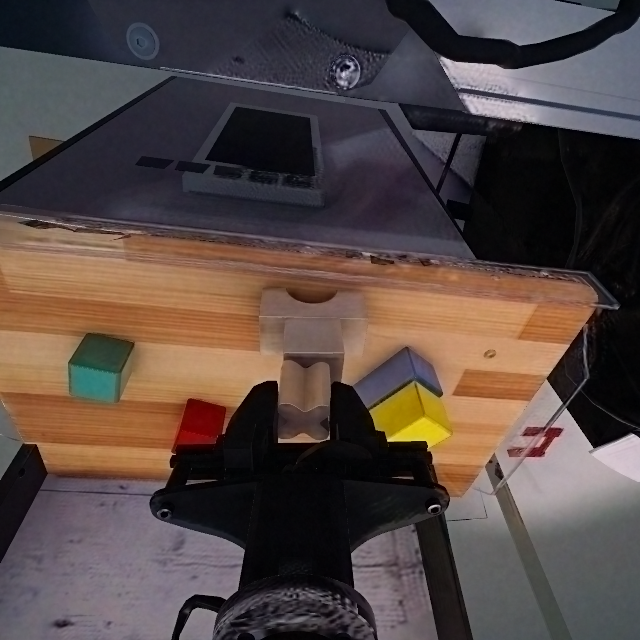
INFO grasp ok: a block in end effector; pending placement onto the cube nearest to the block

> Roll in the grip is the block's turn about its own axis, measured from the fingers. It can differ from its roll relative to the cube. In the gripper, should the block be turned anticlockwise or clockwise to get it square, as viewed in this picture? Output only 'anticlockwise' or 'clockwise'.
anticlockwise
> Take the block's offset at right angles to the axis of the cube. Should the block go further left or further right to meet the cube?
right
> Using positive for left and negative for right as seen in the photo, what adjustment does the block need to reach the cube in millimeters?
-4 mm
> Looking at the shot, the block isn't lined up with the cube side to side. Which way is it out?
Left
